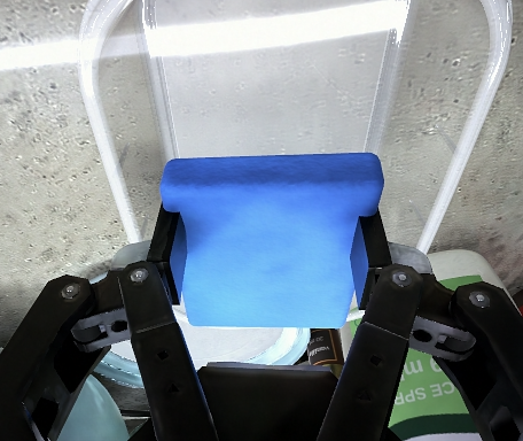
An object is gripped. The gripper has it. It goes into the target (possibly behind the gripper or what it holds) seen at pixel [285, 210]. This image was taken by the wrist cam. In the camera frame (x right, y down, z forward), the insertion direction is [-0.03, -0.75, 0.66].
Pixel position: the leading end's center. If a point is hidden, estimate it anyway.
(266, 237)
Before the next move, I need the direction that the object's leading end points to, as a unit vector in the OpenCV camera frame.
[0.08, -0.74, 0.67]
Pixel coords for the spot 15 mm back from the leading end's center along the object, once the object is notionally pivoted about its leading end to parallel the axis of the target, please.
(270, 268)
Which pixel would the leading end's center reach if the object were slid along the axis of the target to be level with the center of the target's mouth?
(265, 228)
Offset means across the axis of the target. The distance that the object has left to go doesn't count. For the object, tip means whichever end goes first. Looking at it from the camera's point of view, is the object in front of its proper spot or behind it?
behind
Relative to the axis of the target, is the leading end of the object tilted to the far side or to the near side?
Far side
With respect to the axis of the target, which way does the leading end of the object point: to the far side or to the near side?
Far side
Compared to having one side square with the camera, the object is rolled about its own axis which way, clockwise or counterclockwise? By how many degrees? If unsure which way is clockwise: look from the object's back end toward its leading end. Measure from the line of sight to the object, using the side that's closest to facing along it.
0°
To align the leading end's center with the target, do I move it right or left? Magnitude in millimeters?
Right, 8.3 mm
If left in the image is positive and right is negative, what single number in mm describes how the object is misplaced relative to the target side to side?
+8.3 mm
